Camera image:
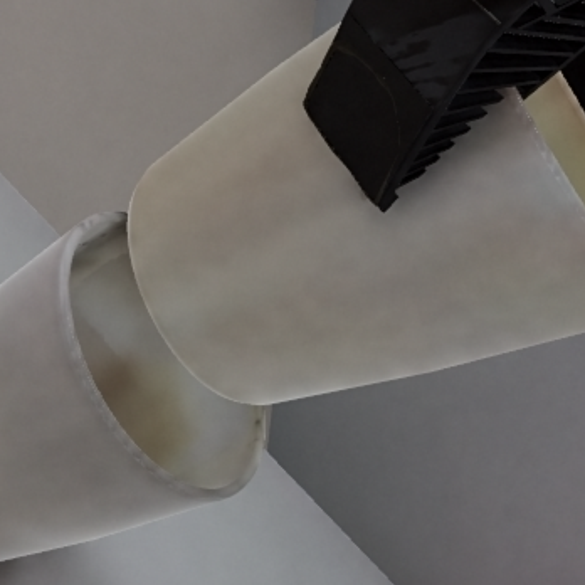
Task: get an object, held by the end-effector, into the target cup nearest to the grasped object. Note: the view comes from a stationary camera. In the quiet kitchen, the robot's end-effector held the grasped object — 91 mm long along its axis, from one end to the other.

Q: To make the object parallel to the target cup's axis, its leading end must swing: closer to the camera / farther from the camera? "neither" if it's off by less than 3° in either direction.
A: closer

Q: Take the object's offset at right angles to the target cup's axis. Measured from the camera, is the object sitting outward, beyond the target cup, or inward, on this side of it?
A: Outward

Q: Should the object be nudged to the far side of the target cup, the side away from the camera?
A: No

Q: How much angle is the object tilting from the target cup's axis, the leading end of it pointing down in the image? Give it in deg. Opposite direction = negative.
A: -4

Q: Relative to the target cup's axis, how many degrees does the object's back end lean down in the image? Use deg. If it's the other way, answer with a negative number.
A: 4

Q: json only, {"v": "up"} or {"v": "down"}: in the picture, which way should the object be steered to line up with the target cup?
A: {"v": "down"}

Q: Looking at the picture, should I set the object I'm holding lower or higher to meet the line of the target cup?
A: lower

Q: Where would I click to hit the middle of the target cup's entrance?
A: (173, 342)

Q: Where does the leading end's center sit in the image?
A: (209, 281)

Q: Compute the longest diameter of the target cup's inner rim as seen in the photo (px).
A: 293 px

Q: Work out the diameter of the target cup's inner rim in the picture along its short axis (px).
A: 152 px

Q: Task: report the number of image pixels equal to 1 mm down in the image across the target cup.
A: 3.8

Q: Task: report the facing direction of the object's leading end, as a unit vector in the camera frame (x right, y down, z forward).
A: [-0.71, 0.43, 0.55]

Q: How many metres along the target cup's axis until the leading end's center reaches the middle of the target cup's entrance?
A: 0.0172 m

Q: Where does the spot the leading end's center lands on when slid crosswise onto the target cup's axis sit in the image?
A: (223, 316)

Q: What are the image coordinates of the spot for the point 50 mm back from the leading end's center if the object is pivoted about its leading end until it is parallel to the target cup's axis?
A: (376, 186)
